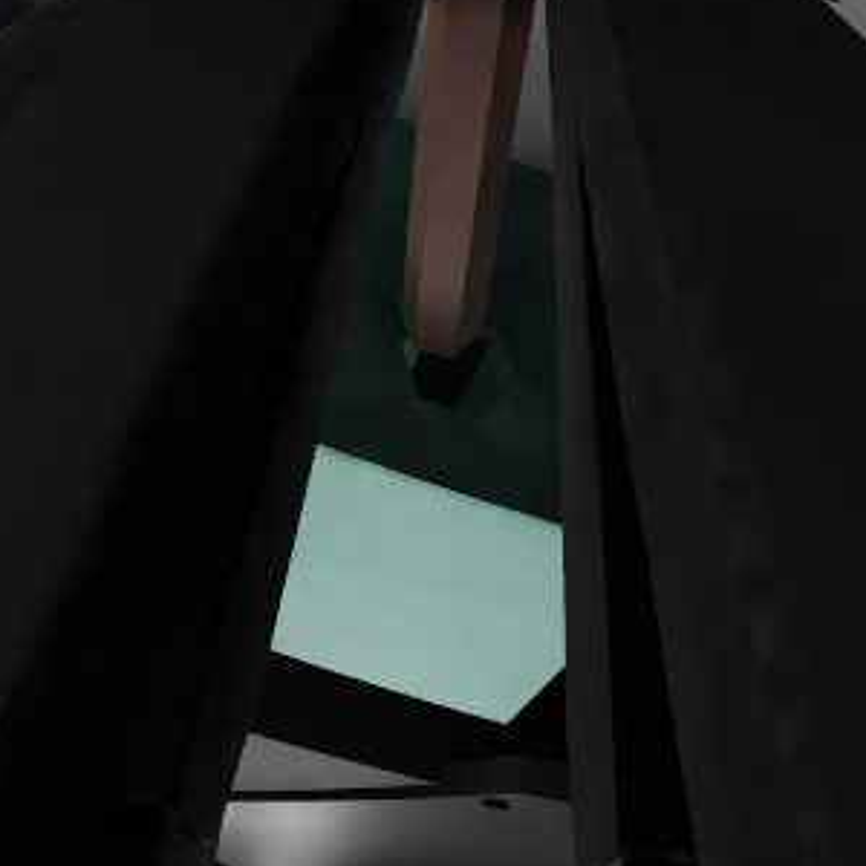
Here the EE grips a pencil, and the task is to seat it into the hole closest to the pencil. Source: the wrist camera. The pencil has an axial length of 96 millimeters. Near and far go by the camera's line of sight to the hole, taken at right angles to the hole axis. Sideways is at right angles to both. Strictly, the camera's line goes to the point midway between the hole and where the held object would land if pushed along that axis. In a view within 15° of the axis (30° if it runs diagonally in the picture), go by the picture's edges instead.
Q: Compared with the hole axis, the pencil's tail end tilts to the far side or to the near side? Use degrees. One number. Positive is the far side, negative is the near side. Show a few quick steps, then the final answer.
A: Leading end at [440, 325]
30 mm back along its center line: [469, 111]
If it were straight, that would be at [557, 99]
The difference has a component of 43.2 px to the near side
At about 9.71 px/mm, that's 43.2 / 9.71 = 4.4 mm
Its tail end leans asin(4.4 / 30) = 8° that way, so its leading end points to the far side
So: -8
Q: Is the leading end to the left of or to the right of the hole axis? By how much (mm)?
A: 3.0 mm left
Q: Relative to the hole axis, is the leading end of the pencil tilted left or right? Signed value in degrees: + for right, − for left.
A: 10
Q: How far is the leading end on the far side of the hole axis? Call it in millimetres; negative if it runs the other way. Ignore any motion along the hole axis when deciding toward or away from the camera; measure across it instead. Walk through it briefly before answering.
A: Leading end at [440, 325], hole at [459, 363]
Gap along the axis ≈ 0.7 mm
Pushed straight in, it lands at [438, 329]
Its miss has a component of 20.3 px to the far side
Scale that way ≈ 9.23 px/mm
Offset = 20.3 / 9.23 = 2.2 mm
So: 2.2
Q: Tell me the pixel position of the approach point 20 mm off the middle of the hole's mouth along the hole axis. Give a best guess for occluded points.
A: [536, 226]
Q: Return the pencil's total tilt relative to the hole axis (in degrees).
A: 13
